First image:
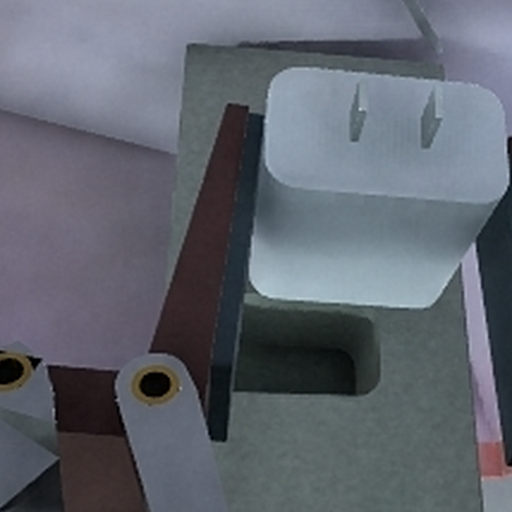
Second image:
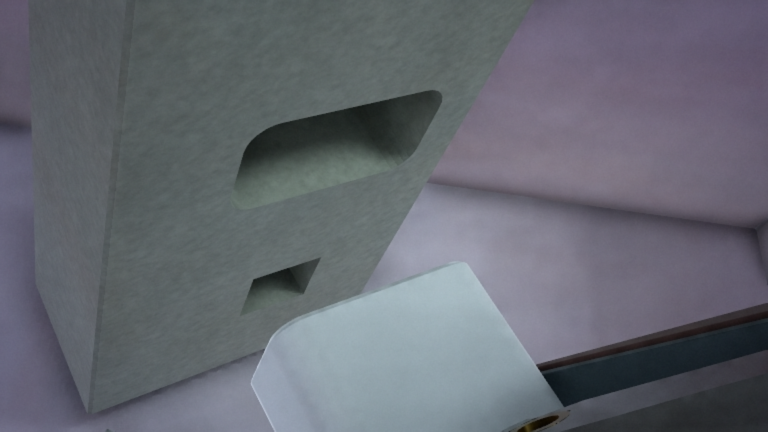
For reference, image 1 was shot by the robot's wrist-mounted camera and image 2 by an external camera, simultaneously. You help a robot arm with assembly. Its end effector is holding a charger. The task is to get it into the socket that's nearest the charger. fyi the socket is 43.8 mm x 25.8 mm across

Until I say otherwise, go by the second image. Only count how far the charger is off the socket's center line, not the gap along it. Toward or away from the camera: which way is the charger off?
Away from the camera
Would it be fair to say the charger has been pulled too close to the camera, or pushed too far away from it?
pushed
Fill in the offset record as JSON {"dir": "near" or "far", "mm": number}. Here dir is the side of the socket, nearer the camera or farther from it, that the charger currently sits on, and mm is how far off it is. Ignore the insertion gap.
{"dir": "far", "mm": 4.2}
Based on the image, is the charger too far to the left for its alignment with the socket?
Yes
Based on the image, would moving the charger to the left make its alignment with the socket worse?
Yes
